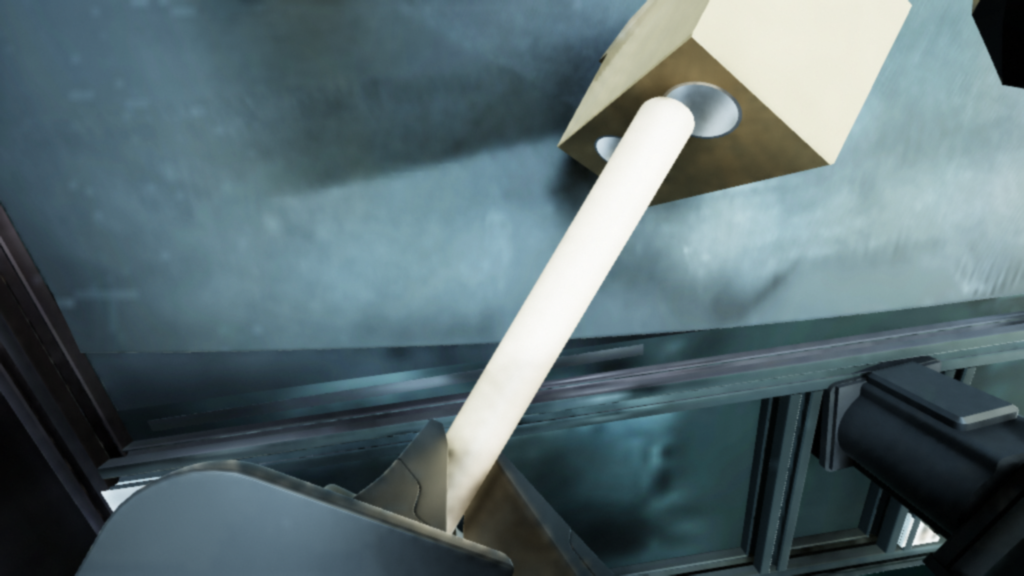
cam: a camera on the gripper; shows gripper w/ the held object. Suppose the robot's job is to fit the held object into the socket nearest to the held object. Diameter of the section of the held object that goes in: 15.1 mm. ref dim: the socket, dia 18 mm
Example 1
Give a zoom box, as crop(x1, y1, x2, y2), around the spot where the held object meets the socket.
crop(580, 40, 860, 320)
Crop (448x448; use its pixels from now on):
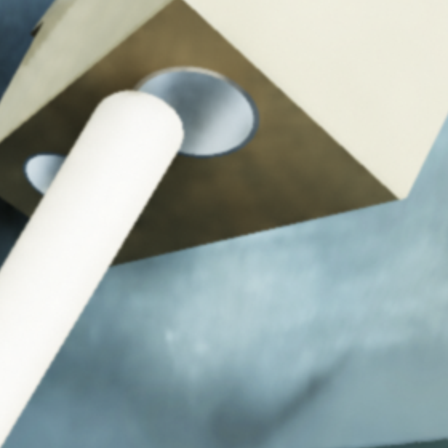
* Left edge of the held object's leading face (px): (103, 99)
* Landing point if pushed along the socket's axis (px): (147, 108)
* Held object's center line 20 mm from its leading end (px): (81, 224)
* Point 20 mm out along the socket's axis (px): (132, 226)
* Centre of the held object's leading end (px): (143, 116)
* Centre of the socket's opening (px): (190, 116)
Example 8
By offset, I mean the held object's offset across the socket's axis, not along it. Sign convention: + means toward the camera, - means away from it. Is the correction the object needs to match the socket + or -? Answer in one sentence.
The correction is +.
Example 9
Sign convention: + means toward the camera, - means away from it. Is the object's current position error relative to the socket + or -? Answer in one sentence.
The error is -.
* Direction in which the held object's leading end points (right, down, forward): [0.50, -0.87, -0.02]
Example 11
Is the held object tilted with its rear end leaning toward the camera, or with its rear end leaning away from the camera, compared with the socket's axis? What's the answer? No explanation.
Away
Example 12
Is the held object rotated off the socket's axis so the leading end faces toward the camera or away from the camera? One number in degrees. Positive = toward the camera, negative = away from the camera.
4
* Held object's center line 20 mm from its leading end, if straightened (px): (87, 222)
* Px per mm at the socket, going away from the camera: 4.7
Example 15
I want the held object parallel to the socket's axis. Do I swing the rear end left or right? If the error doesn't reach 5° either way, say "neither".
neither
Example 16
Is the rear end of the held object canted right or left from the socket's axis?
Left
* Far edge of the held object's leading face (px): (133, 139)
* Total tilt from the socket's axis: 5°
